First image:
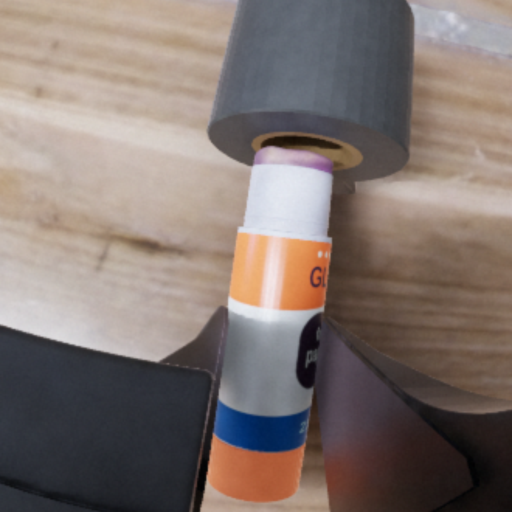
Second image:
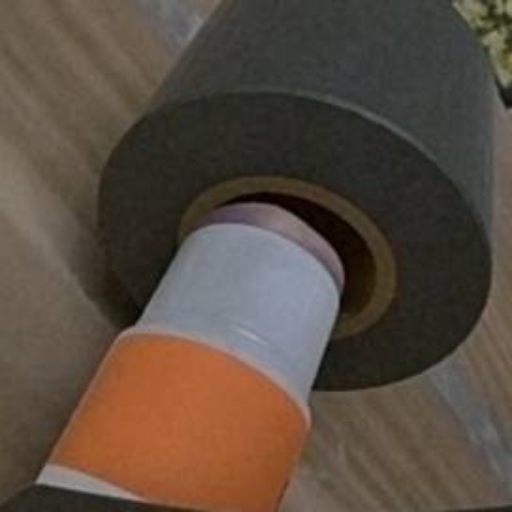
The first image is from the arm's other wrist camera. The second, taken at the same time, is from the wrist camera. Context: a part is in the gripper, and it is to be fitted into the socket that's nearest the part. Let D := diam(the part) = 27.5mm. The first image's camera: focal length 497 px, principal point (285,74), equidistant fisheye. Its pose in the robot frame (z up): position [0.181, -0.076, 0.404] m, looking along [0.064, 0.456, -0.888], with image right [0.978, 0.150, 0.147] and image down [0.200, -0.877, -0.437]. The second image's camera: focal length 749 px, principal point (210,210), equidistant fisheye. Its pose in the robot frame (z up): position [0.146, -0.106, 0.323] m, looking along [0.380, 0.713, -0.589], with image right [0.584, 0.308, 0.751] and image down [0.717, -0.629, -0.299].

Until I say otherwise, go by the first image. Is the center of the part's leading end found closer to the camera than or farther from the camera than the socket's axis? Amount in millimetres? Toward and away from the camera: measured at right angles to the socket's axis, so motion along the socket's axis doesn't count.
Closer, 0.8 mm

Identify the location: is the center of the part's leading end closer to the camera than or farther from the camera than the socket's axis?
Closer

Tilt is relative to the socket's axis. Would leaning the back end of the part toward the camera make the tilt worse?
No

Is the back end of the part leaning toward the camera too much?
No

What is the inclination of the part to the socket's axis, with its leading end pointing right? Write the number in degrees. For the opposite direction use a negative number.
-2

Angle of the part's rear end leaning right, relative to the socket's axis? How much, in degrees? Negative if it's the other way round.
+2
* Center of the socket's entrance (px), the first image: (306,153)
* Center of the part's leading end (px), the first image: (294,153)
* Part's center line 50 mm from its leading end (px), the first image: (273,319)
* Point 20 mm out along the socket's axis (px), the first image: (297,217)
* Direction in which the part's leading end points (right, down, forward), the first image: [0.12, -0.93, 0.34]
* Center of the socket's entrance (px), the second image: (284,266)
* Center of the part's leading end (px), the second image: (270,253)
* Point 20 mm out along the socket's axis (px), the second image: (247,369)
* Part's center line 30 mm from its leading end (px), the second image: (191,427)
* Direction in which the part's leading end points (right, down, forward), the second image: [0.37, -0.70, 0.61]
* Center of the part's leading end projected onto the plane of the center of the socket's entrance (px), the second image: (272,248)
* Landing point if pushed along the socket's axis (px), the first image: (294,150)
